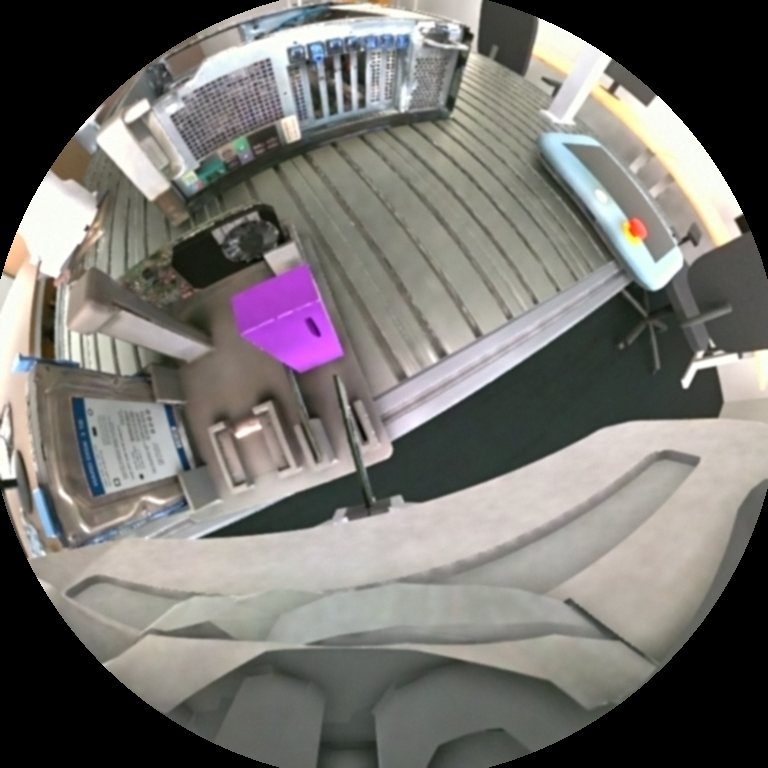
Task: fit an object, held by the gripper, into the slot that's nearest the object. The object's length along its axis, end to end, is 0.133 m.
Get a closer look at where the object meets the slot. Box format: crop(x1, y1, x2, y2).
crop(220, 280, 550, 610)
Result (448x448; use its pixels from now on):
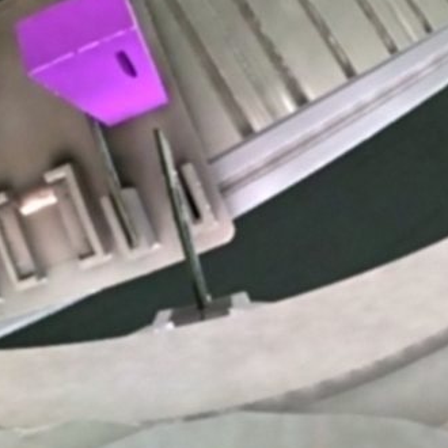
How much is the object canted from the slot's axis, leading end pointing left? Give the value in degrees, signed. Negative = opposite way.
-8
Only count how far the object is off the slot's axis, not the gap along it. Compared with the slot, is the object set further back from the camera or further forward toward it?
Further forward
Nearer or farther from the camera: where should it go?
farther
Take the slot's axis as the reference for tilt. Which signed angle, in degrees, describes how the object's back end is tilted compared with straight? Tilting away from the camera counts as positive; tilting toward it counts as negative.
-2°
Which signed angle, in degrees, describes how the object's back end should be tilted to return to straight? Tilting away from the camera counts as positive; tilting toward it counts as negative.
+2°
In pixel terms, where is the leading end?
[161, 136]
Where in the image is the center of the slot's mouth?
[127, 66]
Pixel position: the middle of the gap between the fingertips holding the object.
[208, 321]
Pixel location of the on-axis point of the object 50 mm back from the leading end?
[195, 271]
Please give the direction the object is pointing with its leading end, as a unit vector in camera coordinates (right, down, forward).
[-0.25, -0.96, 0.13]
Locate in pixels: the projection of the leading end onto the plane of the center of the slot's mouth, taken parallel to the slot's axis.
[133, 60]
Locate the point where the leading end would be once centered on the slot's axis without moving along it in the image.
[154, 140]
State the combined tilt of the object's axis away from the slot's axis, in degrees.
8°
